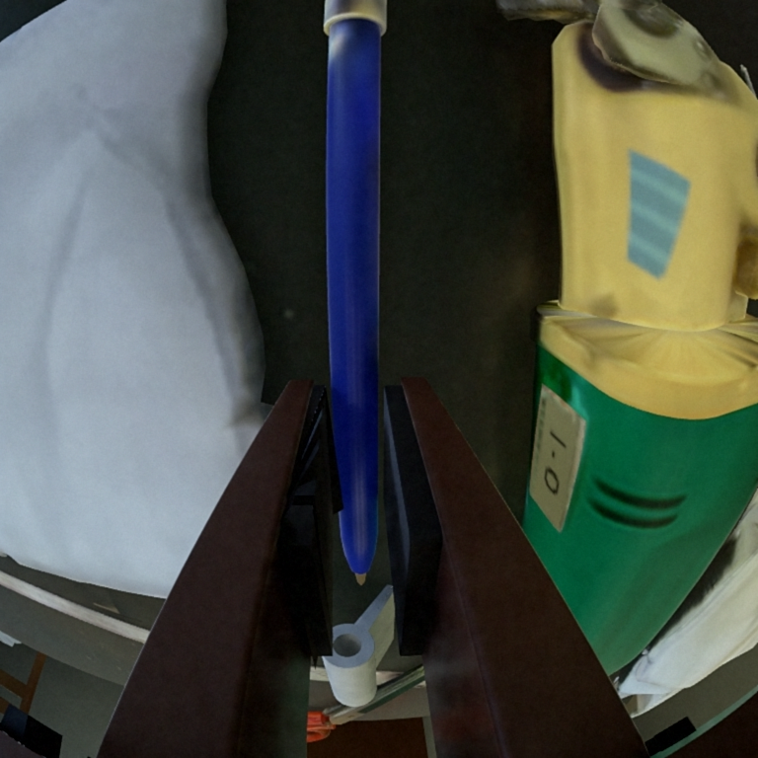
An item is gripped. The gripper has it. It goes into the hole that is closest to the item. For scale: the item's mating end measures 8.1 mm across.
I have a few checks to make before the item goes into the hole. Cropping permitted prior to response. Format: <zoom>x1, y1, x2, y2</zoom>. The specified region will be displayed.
<zoom>260, 520, 430, 690</zoom>
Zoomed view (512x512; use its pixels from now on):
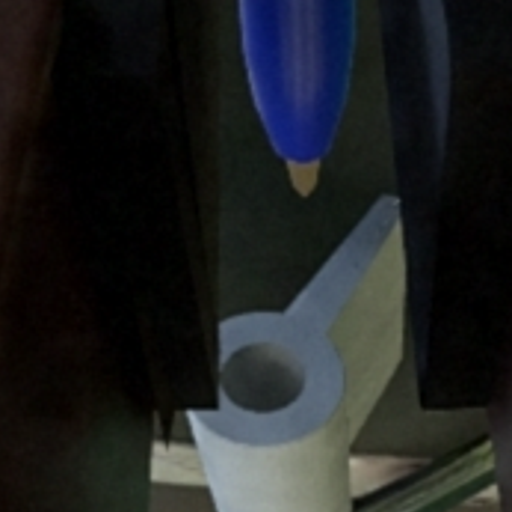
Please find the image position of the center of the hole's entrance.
[263, 377]
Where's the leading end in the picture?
[304, 197]
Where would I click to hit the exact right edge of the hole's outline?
[306, 373]
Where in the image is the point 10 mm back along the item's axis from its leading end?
[301, 124]
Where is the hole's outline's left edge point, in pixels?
[220, 380]
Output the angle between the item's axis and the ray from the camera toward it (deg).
36
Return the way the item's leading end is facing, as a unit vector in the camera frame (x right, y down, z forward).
[0.00, 0.93, 0.38]
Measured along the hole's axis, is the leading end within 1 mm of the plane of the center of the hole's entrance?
No
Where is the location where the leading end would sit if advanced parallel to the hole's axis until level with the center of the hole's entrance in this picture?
[317, 363]
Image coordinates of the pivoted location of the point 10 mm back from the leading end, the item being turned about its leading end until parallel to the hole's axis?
[300, 124]
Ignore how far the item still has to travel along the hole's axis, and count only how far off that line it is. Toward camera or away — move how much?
1.2 mm toward the camera.
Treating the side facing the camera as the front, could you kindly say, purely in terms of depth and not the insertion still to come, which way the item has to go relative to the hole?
Toward the front
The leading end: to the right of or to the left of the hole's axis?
Right
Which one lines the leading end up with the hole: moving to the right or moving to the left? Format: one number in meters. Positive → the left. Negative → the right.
0.0057
